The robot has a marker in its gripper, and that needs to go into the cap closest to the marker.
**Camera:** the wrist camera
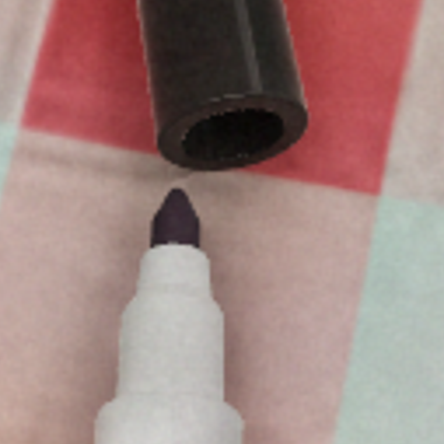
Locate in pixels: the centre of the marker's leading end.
(177, 189)
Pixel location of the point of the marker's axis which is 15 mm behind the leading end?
(172, 317)
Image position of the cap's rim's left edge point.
(181, 145)
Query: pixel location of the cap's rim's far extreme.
(236, 159)
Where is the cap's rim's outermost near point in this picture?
(229, 111)
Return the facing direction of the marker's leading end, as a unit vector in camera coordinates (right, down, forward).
[0.08, -0.92, 0.38]
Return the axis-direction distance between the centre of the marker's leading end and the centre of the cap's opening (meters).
0.0054
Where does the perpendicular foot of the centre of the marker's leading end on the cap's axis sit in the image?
(240, 180)
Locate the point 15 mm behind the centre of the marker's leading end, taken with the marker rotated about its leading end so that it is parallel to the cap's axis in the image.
(198, 318)
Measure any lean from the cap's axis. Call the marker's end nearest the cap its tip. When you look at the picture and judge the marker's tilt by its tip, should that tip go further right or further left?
The tip should go further left.
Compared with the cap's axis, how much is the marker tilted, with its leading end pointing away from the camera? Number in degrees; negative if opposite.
4
